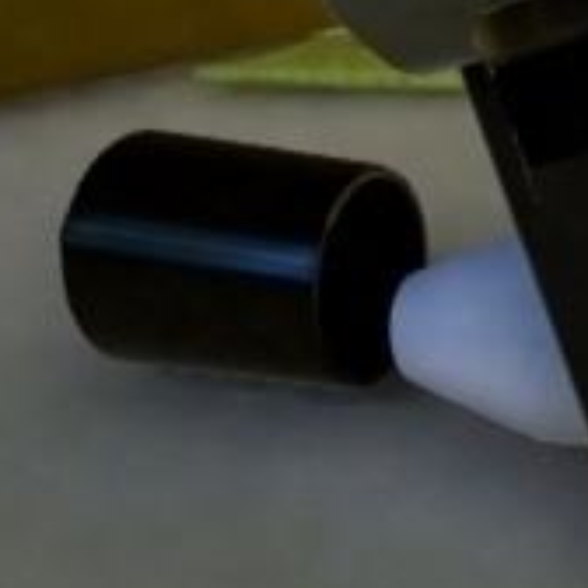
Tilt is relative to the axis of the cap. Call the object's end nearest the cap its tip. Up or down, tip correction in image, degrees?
Up 6°
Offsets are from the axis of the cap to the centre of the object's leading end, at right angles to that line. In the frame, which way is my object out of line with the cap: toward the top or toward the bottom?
bottom
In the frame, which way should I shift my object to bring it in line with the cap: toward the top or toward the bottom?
top
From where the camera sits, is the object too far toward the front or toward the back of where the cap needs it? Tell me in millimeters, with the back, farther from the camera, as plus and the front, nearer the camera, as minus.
+1.1 mm
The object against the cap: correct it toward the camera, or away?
toward the camera
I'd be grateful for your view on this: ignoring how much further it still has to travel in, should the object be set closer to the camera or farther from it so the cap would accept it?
closer
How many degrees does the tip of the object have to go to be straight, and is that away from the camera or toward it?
4°, toward the camera
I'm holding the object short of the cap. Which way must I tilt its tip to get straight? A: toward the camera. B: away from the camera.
A
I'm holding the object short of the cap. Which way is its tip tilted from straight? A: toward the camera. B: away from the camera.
B
